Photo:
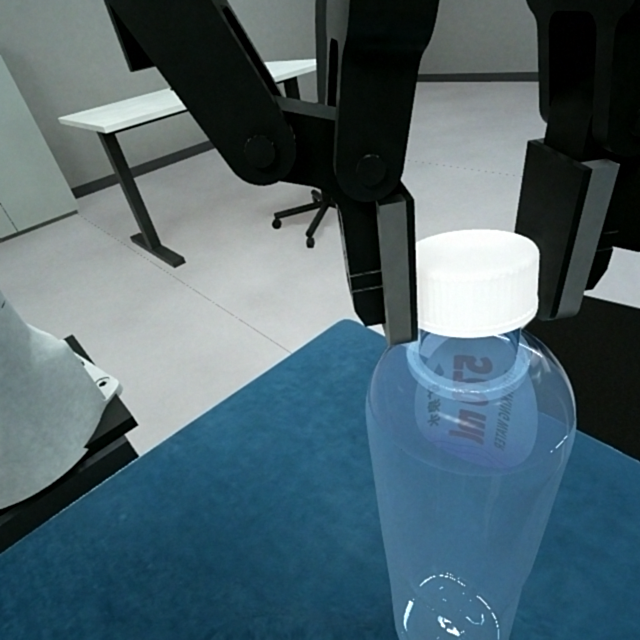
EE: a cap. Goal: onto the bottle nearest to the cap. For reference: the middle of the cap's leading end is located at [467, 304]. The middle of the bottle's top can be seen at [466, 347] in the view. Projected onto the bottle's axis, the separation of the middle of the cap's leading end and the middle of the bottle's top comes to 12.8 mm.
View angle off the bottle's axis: 48.5°
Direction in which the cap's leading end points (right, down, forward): [0.17, 0.87, 0.46]
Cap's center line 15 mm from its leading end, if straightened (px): [470, 252]
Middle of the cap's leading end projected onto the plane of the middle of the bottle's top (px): [464, 342]
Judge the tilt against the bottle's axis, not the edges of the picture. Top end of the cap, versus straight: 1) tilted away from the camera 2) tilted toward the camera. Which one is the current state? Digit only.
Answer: 1
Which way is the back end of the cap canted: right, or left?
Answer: It's canted left.
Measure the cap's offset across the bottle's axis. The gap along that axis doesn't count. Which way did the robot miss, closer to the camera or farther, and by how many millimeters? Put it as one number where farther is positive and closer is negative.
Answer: +2.0 mm
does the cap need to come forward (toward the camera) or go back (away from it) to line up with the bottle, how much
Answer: forward, 2.0 mm
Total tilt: 9.1°
